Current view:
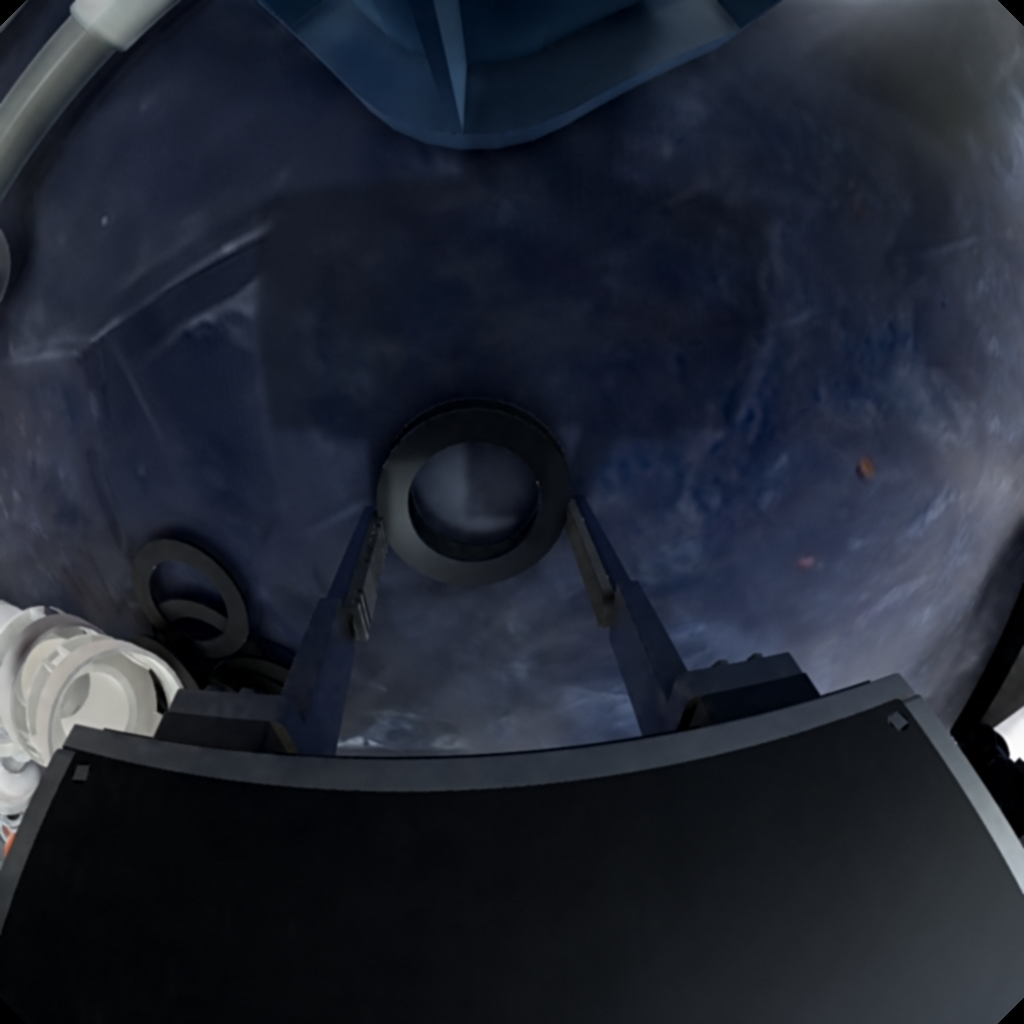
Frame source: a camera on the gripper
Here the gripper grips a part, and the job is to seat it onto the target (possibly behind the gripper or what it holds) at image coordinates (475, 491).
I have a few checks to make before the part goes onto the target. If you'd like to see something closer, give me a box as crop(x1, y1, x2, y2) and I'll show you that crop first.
crop(310, 300, 680, 670)
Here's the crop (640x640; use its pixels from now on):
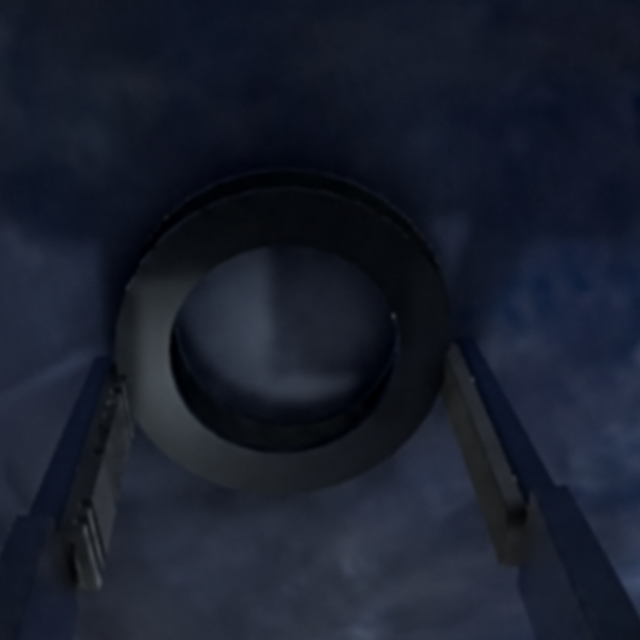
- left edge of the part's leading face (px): x=116, y=344
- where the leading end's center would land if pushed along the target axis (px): x=284, y=340
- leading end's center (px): x=284, y=350
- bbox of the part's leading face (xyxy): [116, 186, 447, 488]
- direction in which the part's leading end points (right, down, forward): [-0.13, -0.45, 0.88]
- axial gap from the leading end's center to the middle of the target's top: 4.5 mm
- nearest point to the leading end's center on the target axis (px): x=285, y=341
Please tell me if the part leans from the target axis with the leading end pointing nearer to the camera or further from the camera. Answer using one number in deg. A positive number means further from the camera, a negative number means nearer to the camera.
+1
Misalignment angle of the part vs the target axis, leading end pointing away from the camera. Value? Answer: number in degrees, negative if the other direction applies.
+1
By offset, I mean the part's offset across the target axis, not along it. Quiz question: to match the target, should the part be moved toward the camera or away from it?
Toward it
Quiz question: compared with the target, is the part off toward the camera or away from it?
Away from it
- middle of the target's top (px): x=286, y=331
